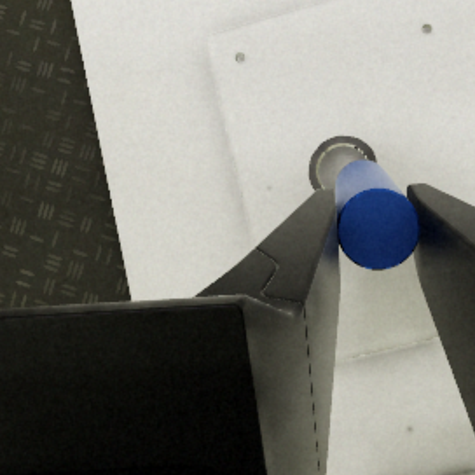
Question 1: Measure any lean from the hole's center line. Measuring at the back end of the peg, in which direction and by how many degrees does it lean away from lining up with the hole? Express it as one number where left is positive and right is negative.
-4°
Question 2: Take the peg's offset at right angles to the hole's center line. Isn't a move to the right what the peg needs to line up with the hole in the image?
No
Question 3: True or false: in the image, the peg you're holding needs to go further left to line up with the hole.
True
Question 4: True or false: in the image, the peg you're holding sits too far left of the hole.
False
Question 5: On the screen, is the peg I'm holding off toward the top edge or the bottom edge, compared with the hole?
bottom
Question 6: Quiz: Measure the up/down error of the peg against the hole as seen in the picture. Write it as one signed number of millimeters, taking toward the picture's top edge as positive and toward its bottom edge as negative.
-5.4 mm
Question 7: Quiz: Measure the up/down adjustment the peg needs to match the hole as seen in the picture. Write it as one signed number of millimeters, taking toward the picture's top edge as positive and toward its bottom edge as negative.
+5.4 mm
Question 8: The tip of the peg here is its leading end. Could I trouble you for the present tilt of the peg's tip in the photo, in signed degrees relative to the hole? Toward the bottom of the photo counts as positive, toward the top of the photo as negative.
-11°
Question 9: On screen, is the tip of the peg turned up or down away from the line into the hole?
up
